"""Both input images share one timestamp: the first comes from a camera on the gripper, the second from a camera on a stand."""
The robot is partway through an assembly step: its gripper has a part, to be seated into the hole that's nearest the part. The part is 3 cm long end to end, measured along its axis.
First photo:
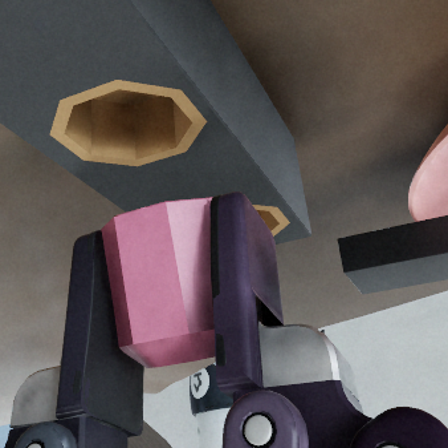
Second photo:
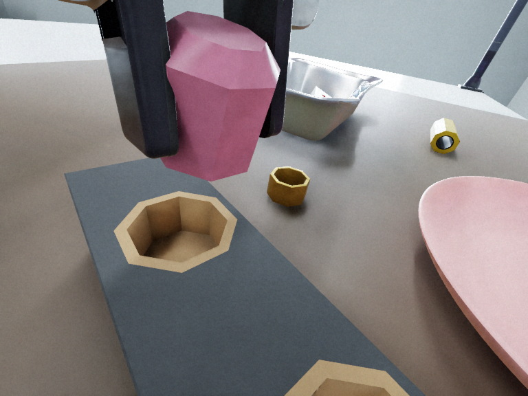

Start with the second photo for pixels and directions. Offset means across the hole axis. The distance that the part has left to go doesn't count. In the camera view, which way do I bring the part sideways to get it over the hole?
To the left

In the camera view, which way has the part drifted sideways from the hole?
To the right

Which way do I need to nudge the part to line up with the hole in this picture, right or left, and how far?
Left, 8.6 mm

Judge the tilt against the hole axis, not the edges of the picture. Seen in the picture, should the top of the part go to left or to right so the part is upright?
left

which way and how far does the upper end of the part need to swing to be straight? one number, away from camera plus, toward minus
+13°

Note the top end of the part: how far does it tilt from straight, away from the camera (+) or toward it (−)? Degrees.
-13°

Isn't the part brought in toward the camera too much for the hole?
No

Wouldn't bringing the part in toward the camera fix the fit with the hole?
Yes
